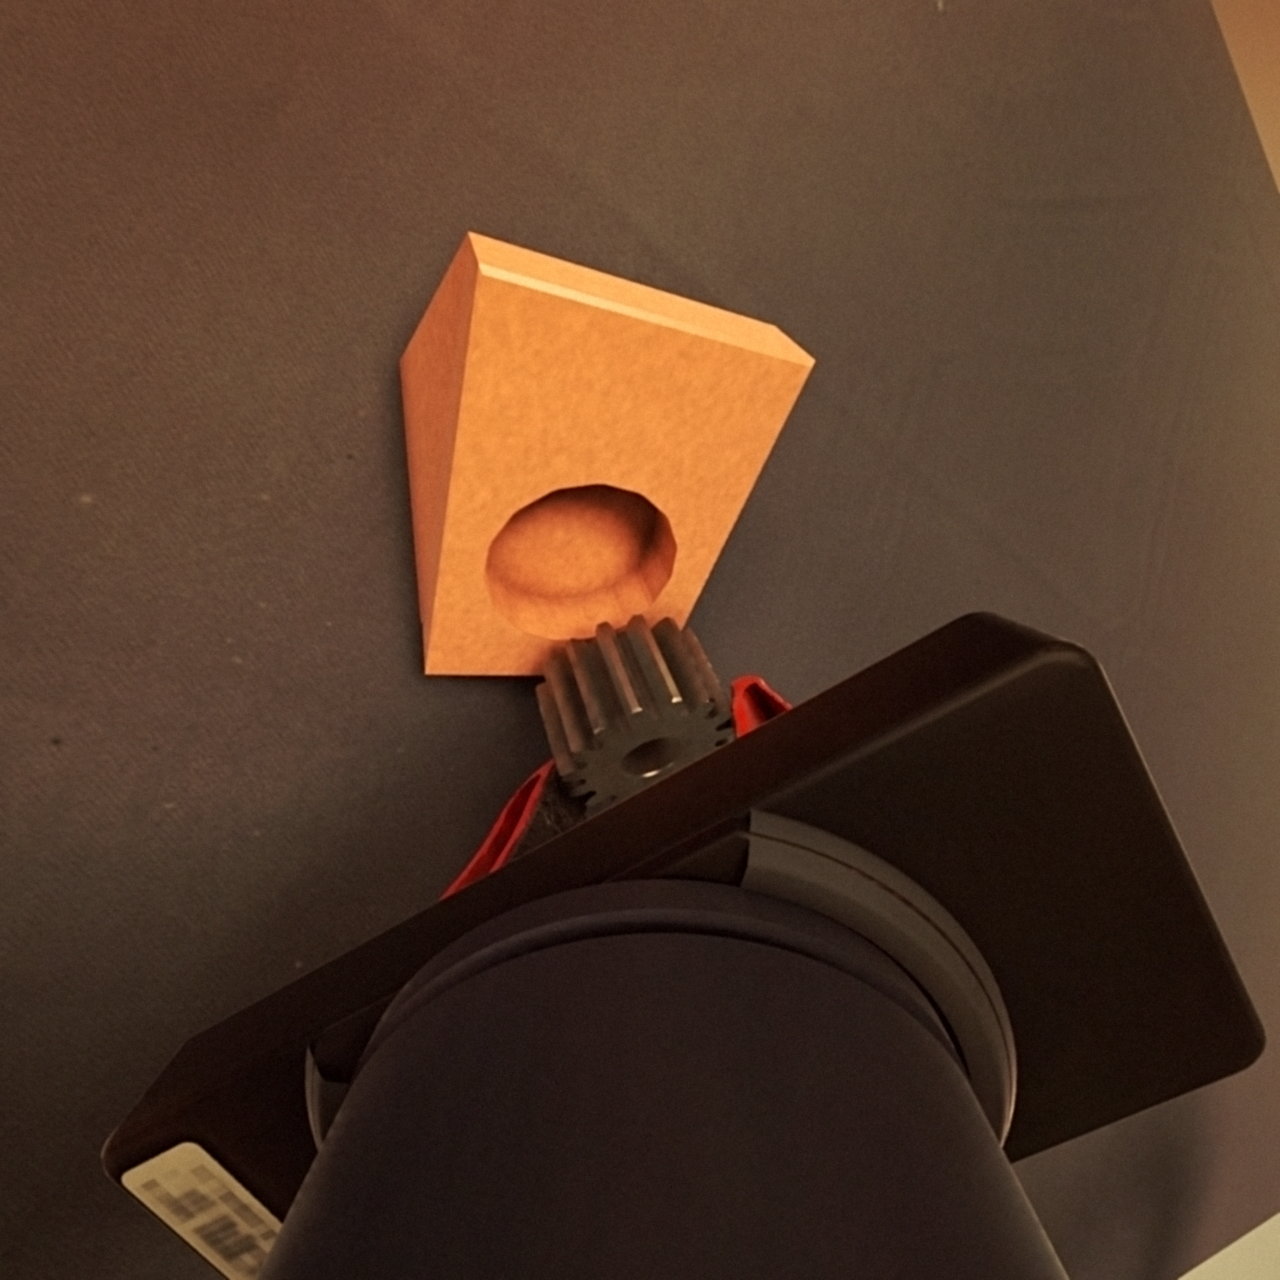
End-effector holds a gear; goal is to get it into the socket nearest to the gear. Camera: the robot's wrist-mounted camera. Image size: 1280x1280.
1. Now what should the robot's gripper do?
Swing the gear's back end 2 degrees to the left and 3 degrees nearer to the camera, pivoting on its leading end. Move the gear 30 mm nearer to the camera. Then slide it straight in.
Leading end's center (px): (619, 673)
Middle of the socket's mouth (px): (583, 570)
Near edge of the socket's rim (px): (556, 489)
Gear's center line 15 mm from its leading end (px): (638, 721)
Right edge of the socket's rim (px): (676, 539)
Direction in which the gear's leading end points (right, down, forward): [-0.32, -0.72, 0.62]
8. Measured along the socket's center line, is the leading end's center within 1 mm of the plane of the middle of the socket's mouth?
No
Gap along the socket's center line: 7 mm
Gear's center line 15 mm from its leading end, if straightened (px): (635, 721)
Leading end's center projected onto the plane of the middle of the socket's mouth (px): (612, 653)
